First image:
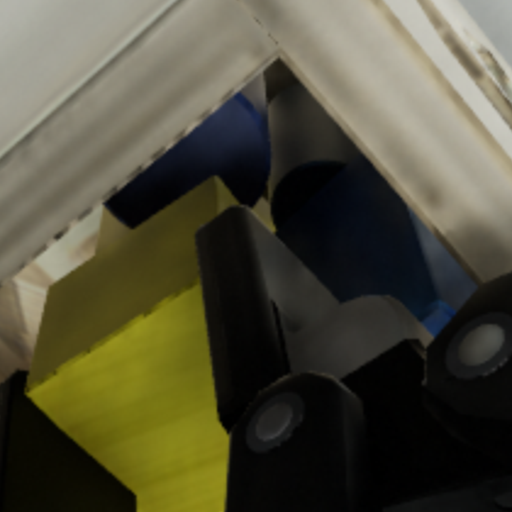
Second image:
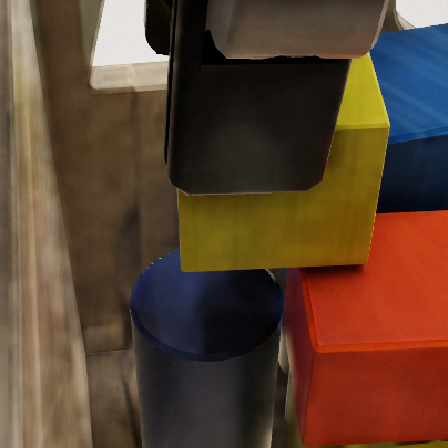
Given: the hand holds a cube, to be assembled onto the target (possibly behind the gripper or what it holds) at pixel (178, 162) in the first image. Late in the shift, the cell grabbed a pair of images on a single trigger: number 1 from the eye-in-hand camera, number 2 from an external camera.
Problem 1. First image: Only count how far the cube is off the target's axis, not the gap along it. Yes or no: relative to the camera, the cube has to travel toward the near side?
Yes

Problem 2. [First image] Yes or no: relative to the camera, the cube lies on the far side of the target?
Yes

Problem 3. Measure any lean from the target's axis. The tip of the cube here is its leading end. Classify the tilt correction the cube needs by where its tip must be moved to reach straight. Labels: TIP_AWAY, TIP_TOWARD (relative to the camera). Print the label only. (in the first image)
TIP_TOWARD

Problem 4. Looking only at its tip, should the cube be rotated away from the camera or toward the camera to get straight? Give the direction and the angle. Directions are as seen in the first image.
Toward the camera, 2°

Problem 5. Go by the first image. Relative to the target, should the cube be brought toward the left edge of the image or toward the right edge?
It should be brought toward the left edge.

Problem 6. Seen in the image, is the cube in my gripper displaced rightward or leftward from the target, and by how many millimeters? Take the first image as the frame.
Rightward, 2.8 mm
